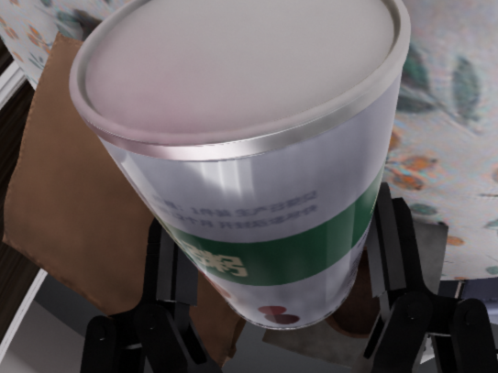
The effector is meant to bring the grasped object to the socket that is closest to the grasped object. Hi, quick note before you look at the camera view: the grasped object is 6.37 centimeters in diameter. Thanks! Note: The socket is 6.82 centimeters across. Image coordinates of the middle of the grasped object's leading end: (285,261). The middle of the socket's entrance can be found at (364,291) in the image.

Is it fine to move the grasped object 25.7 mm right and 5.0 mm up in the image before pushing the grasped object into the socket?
Not yet. Swing the grasped object's tail end 12° left and 4° down in the image, pivoting on its leading end. Then make that move, and slide it straight in.

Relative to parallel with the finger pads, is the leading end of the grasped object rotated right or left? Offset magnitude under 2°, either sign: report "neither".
neither

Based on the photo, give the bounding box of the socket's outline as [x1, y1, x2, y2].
[321, 250, 409, 334]

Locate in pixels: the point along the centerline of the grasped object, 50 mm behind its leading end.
(273,206)

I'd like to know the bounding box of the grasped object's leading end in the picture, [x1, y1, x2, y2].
[216, 202, 357, 329]

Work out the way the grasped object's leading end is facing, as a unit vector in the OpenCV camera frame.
[0.15, 0.72, 0.68]

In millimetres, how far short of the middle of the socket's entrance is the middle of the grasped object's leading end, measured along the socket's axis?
Unclear when looking along the axis: roughly 111 to 139 mm. A side view would help.

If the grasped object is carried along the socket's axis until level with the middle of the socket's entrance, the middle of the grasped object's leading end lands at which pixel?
(332,302)
